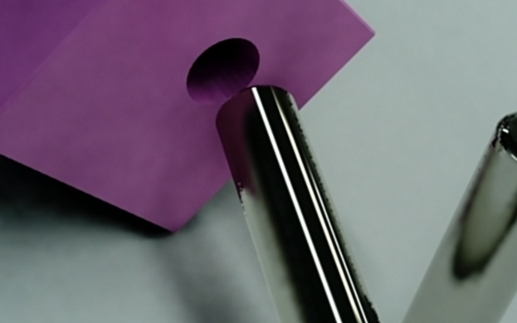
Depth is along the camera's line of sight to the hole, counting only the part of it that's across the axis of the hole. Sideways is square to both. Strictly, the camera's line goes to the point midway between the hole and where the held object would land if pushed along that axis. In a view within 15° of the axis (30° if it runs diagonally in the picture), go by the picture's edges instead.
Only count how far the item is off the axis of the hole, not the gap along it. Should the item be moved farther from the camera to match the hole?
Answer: Yes

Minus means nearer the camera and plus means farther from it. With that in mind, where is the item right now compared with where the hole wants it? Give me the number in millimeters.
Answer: -2.4 mm

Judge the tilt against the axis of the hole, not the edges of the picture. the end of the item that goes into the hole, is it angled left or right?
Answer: right

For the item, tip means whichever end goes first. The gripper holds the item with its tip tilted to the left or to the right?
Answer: The tip is tilted to the right.

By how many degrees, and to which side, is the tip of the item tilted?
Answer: 14.4° to the right
